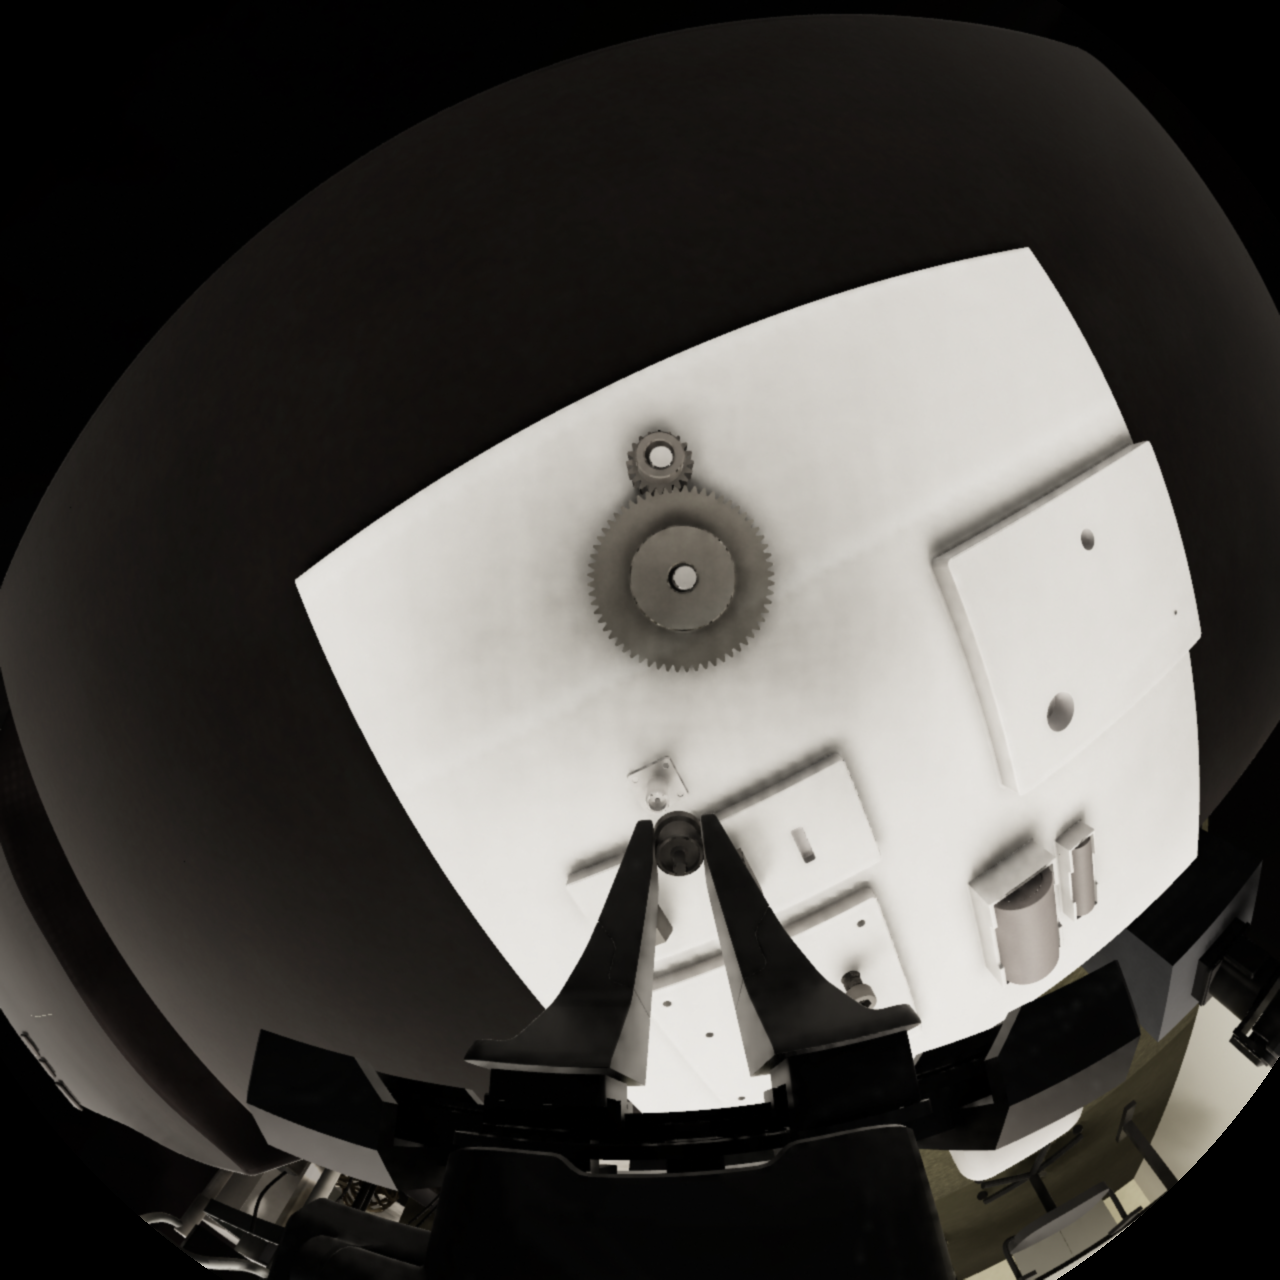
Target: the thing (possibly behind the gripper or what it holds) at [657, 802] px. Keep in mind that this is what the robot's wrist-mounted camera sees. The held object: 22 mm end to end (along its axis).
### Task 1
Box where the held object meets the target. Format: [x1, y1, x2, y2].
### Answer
[610, 770, 750, 910]
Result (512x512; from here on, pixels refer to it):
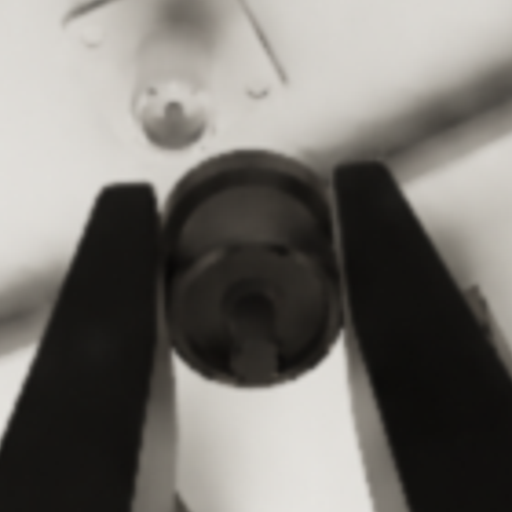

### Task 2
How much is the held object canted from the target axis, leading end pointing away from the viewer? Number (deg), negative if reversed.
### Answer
0

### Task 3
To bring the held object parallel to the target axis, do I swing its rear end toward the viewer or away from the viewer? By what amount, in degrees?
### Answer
0 degrees
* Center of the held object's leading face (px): (249, 227)
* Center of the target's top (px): (173, 119)
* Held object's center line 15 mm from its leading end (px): (254, 315)
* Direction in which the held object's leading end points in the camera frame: [0.04, -0.10, 0.99]
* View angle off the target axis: 23 degrees
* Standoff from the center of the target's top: 24.6 mm
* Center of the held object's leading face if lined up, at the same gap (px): (171, 235)
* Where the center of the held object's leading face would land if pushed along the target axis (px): (241, 112)
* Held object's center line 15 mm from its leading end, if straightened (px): (254, 314)
